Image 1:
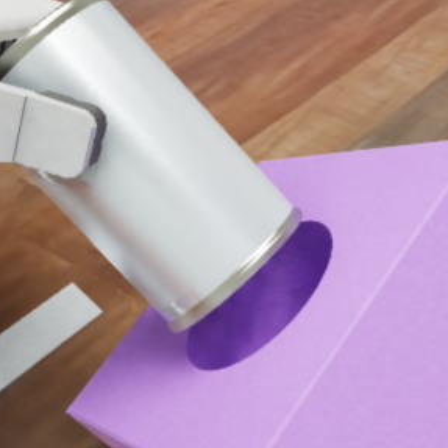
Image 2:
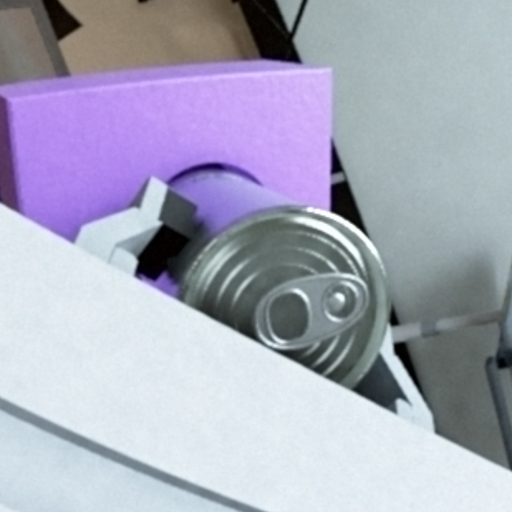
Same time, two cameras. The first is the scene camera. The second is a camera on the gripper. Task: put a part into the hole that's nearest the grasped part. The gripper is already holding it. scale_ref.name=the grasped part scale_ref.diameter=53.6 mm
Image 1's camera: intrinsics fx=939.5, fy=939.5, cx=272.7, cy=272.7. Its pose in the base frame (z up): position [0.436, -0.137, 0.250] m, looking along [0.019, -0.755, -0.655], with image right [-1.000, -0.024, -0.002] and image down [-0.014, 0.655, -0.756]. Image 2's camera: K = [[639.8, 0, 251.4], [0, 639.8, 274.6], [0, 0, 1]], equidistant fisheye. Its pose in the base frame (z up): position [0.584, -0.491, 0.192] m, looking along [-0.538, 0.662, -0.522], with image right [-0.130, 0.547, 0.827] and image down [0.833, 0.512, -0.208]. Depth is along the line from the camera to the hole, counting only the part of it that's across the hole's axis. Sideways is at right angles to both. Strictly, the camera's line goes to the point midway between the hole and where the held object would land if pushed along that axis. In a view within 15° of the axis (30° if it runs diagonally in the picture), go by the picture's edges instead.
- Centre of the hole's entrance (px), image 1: [256, 292]
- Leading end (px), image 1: [238, 272]
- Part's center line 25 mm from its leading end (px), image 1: [182, 212]
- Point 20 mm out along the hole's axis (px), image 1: [212, 250]
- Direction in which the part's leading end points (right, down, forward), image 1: [0.67, 0.73, 0.15]
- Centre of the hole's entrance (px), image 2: [208, 239]
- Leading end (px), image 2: [212, 243]
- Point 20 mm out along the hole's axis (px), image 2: [234, 256]
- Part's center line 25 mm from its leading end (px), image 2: [227, 259]
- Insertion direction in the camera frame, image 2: [-0.50, -0.34, 0.80]
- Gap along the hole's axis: 7.9 mm
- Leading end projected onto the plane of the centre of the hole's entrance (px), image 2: [203, 237]
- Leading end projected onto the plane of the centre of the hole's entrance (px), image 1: [255, 289]

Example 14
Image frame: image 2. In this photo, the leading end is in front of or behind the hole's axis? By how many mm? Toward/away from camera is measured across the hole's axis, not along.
2.6 mm in front

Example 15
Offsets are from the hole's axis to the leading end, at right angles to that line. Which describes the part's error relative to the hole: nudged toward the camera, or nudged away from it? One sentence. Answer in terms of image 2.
It's nudged toward the camera.

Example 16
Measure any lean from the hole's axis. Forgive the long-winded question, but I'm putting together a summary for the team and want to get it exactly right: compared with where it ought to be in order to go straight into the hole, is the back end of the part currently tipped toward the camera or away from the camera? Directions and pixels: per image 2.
Toward
